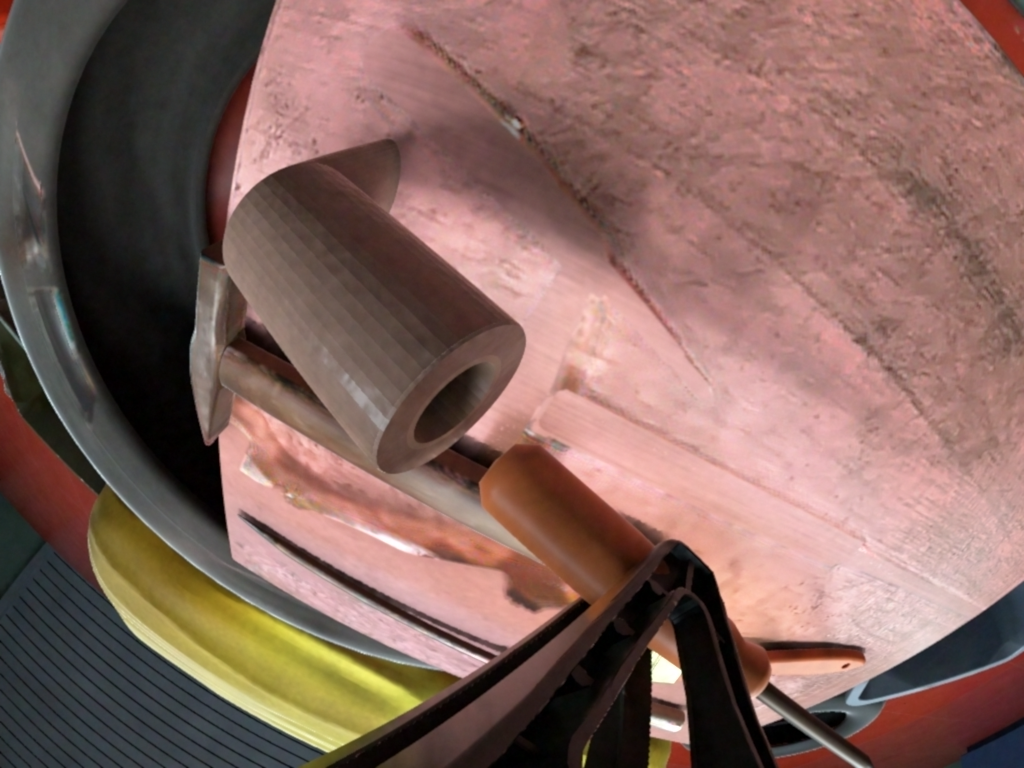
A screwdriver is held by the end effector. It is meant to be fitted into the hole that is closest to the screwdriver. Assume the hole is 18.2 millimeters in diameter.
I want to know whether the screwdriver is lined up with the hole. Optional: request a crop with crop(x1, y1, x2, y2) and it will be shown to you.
crop(360, 320, 670, 630)
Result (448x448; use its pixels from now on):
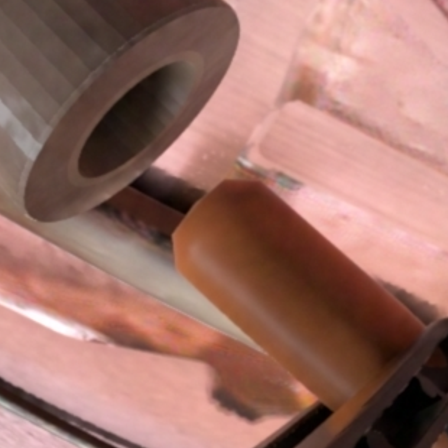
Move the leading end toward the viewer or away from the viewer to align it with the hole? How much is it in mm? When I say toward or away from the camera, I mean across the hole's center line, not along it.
Toward, 13 mm
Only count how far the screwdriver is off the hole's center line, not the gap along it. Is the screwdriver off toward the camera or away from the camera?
away from the camera
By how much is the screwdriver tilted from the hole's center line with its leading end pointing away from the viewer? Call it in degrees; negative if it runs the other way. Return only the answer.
-13
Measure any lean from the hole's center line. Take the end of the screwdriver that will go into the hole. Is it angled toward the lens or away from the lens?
Toward the lens
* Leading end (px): [194, 203]
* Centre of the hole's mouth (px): [138, 121]
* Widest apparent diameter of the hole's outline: 157 px
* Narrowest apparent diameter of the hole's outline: 54 px
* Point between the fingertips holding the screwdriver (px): [424, 374]
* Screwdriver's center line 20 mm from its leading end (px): [307, 304]
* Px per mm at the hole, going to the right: 8.6
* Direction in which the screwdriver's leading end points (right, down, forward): [-0.74, -0.67, 0.06]
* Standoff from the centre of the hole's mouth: 9 mm
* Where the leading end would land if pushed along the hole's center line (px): [148, 156]
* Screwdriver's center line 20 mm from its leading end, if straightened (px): [306, 313]
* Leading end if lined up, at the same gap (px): [192, 174]
